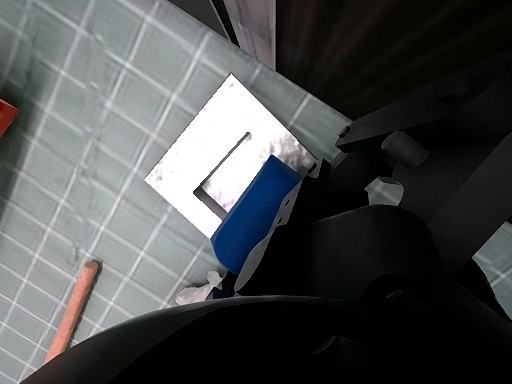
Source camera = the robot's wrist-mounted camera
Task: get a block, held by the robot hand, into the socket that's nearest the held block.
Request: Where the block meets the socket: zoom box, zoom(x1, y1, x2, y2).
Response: zoom(130, 10, 430, 310)
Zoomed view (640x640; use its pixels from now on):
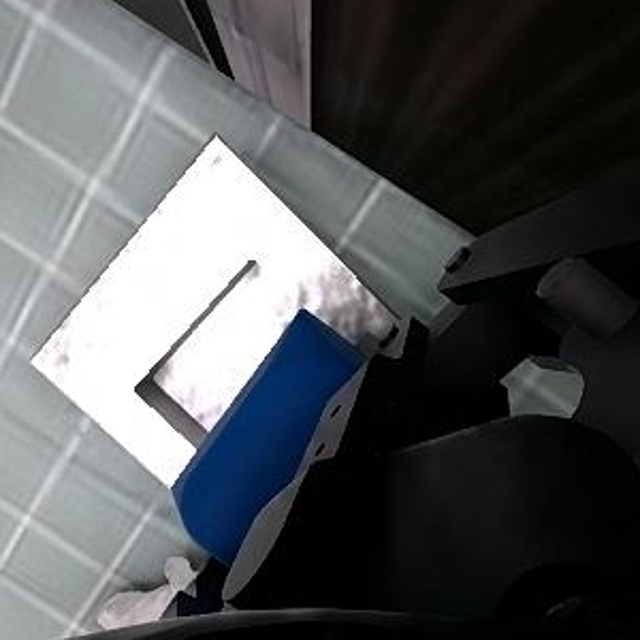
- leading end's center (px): x=319, y=433
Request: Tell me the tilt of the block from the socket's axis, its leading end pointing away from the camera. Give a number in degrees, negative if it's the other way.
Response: 0
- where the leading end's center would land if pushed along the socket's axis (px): x=319, y=428
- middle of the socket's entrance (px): x=255, y=389
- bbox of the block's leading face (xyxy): [197, 306, 450, 547]
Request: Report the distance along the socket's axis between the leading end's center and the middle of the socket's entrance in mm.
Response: Can't tell exactly from nearly end-on: probably 0 to 12 mm. A side view would help.
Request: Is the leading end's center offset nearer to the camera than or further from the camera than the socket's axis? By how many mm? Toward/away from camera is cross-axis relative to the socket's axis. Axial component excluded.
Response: further, 10.2 mm
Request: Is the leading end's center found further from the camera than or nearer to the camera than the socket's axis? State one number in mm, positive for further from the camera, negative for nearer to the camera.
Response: 10.2
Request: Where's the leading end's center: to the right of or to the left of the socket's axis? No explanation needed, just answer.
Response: right
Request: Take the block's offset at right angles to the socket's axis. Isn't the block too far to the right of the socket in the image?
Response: Yes
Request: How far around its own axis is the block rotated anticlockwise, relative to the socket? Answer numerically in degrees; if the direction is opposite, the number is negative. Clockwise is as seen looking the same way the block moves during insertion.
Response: 8
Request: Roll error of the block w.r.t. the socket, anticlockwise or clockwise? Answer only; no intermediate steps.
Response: anticlockwise
